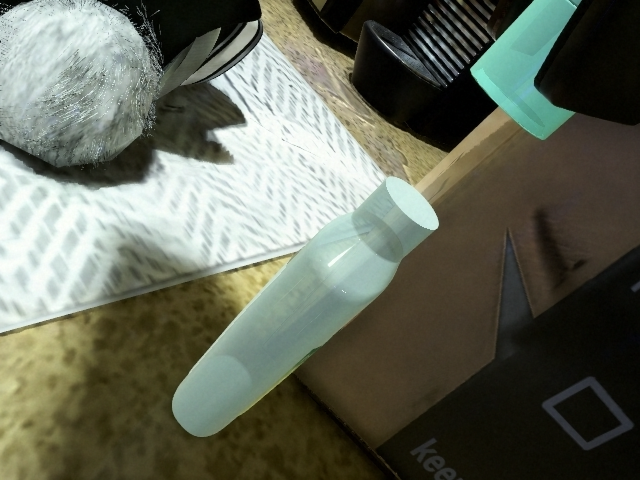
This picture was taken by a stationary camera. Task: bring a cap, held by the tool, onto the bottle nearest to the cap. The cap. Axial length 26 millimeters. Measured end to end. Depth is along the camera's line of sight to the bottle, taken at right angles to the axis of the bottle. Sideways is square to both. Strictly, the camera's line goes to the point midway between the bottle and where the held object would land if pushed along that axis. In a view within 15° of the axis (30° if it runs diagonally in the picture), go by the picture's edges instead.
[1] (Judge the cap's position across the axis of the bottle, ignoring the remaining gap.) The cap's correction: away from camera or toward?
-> Toward the camera.
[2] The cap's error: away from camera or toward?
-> Away from the camera.
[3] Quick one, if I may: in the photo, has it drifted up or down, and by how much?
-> Up, 1.2 mm
